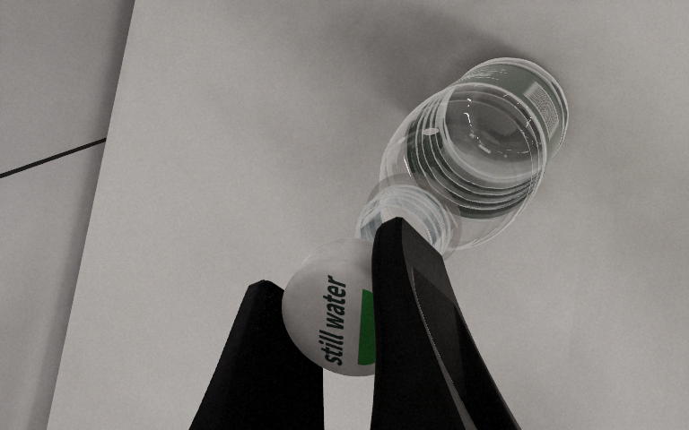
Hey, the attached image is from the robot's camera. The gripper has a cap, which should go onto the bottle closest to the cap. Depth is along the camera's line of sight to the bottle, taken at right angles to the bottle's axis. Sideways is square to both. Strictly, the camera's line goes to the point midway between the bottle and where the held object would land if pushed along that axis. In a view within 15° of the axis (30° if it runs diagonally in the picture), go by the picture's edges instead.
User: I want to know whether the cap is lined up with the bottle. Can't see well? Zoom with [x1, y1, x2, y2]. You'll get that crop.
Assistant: [280, 120, 560, 400]
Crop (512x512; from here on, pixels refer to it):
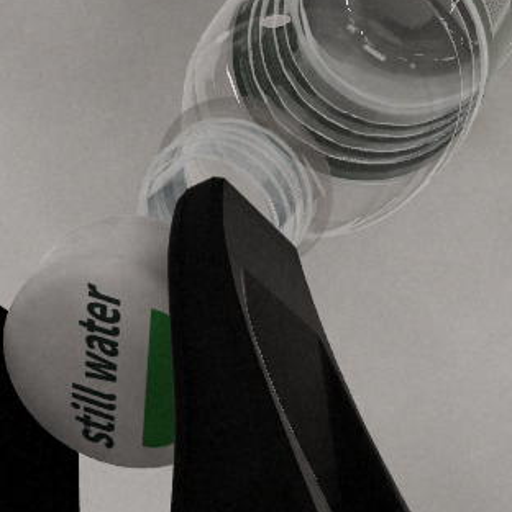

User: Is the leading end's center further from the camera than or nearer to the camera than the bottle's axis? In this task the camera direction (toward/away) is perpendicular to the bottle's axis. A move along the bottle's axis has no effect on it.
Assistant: Nearer

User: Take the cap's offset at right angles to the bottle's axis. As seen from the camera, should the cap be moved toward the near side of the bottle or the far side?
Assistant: far

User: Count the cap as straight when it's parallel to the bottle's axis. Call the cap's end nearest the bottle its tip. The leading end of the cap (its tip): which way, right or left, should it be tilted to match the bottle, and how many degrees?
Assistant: Right, 6°

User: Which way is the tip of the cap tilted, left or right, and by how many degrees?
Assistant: Left, 6 degrees
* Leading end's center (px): (143, 321)
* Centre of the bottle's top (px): (205, 224)
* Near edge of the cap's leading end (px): (211, 244)
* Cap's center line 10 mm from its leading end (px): (119, 361)
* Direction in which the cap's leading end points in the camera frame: [0.32, -0.40, 0.86]
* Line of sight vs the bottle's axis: 32 deg
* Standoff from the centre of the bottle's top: 36.4 mm
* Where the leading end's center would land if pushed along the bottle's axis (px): (234, 215)
